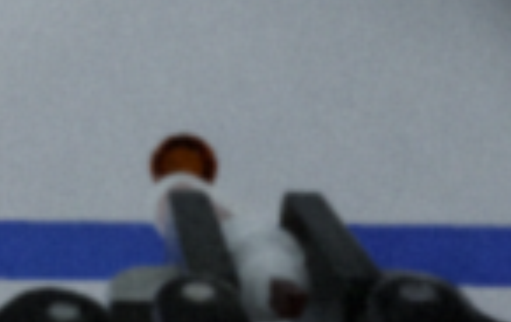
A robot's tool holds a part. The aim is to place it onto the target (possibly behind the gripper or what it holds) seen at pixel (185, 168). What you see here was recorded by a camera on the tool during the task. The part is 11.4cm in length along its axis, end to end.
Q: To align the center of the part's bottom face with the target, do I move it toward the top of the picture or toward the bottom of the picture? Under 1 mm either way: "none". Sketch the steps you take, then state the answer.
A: Leading end at [180, 205], target at [185, 168]
Gap along the axis ≈ 4.3 mm
Pushed straight on, it lands at [179, 204]
Its miss has a component of 36.2 px toward the bottom of the picture
Scale that way ≈ 3.71 px/mm
Offset = 36.2 / 3.71 = 9.8 mm
Final answer: Up
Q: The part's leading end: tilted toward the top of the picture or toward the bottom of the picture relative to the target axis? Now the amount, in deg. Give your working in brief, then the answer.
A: Leading end at [180, 205]
50 mm back along its center line: [215, 236]
If it were straight, that would be at [203, 229]
The difference has a component of 6.4 px toward the bottom of the picture
At about 4.76 px/mm, that's 6.4 / 4.76 = 1.3 mm
Its tail end leans asin(1.3 / 50) = 1° that way, so its leading end points toward the top of the picture
Final answer: Up, 1 degree
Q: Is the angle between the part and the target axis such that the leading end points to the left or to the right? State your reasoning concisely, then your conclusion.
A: Leading end at [180, 205]
50 mm back along its center line: [215, 236]
If it were straight, that would be at [203, 229]
The difference has a component of 11.3 px to the right
At about 4.8 px/mm, that's 11.3 / 4.8 = 2.4 mm
Its tail end leans asin(2.4 / 50) = 3° that way, so its leading end points to the left
Final answer: Left
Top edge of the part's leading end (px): [181, 172]
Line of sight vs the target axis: 7 degrees
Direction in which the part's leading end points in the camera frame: [0.01, -0.02, 1.00]
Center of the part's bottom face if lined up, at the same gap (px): [187, 169]
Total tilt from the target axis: 3 degrees
